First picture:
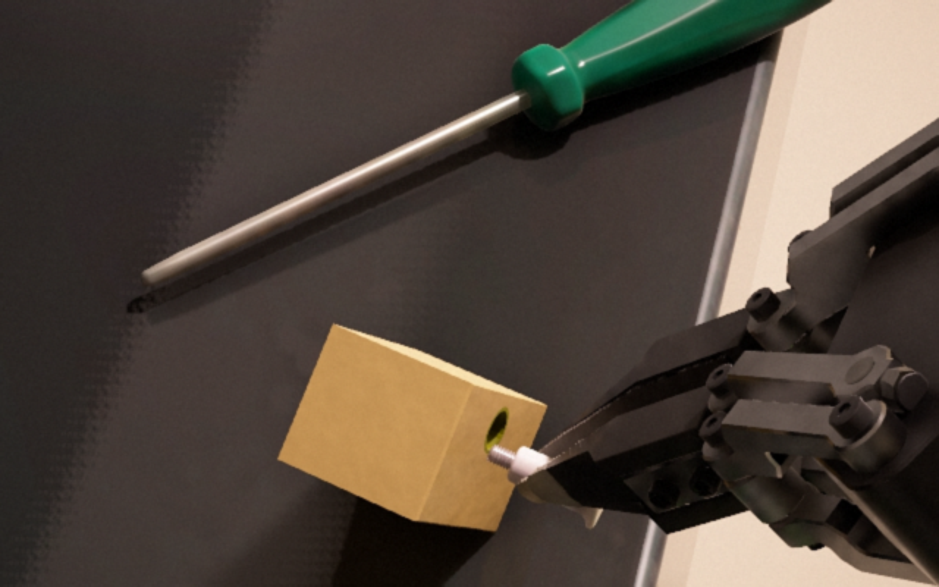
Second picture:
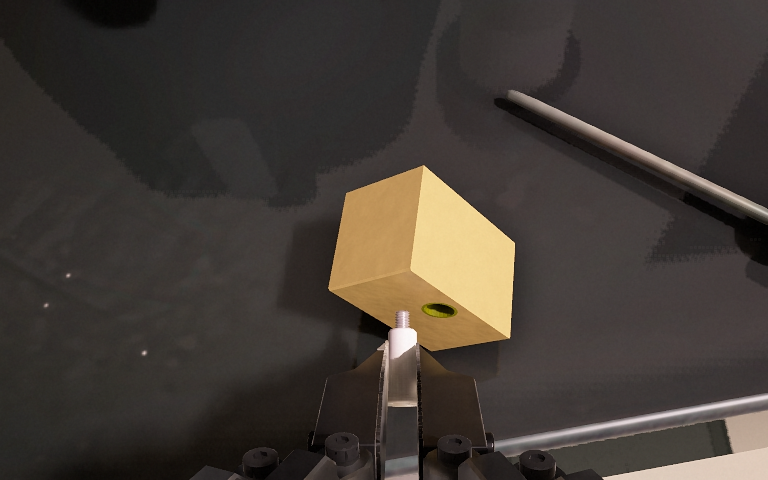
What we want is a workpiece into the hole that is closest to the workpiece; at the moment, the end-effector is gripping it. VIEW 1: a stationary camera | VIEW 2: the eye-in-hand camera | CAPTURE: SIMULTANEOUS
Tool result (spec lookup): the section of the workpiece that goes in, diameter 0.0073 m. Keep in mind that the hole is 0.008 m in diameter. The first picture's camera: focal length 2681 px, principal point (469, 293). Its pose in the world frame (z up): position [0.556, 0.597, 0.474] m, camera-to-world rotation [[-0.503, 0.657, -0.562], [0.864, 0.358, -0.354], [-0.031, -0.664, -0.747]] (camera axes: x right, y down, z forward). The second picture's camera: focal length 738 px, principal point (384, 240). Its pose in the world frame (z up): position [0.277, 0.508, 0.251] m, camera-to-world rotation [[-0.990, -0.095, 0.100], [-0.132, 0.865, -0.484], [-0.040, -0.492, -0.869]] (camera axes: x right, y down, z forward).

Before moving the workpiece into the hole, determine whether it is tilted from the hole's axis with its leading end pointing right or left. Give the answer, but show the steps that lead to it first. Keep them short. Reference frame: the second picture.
Leading end at (402, 310)
20 mm back along its center line: (402, 390)
If it were straight, that would be at (392, 386)
The difference has a component of 9.9 px right
At about 4.09 px/mm, that's 9.9 / 4.09 = 2.4 mm
Its rear end leans asin(2.4 / 20) = 7° that way, so its leading end points left
So: left
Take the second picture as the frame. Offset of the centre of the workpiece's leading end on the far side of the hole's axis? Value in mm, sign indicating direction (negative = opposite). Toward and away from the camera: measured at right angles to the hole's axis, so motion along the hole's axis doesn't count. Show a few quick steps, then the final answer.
The second picture: leading end at (402, 310), hole at (439, 310)
The first picture: leading end at (489, 451), hole at (496, 430)
Let g be the gap along the axis, d the offset away from the second picture's camera, and s the offset to the right in the second picture
s ≈ -9.5 mm
In the second picture it looks 1.2 mm out along the axis: 0.91 g + 0.41 d + 0.01 s = 1.2
In the first picture it looks 4.2 mm across the axis (down is positive): 0.6 d - 0.8 s = 4.2
Solving: g = 4.0 mm, d = -5.7 mm
So: -5.7
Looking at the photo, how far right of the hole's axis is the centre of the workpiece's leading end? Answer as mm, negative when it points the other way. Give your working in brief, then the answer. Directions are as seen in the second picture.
Leading end at (402, 310), hole at (439, 310)
Gap along the axis ≈ 4.0 mm
Pushed straight in, it lands at (404, 296)
Its miss has a component of 36.6 px left
Scale that way ≈ 3.84 px/mm
Offset = 36.6 / 3.84 = 9.5 mm
So: -9.5
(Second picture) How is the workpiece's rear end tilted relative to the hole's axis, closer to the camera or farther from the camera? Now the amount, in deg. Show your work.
Leading end at (402, 310)
20 mm back along its center line: (402, 390)
If it were straight, that would be at (392, 386)
The difference has a component of 4.6 px farther from the camera
At about 1.28 px/mm, that's 4.6 / 1.28 = 3.6 mm
Its rear end leans asin(3.6 / 20) = 10° that way, so its leading end points closer to the camera
So: farther, 10°
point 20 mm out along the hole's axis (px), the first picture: (588, 470)
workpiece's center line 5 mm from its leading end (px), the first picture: (513, 462)
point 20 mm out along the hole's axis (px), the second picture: (431, 383)
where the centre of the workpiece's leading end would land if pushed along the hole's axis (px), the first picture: (471, 443)
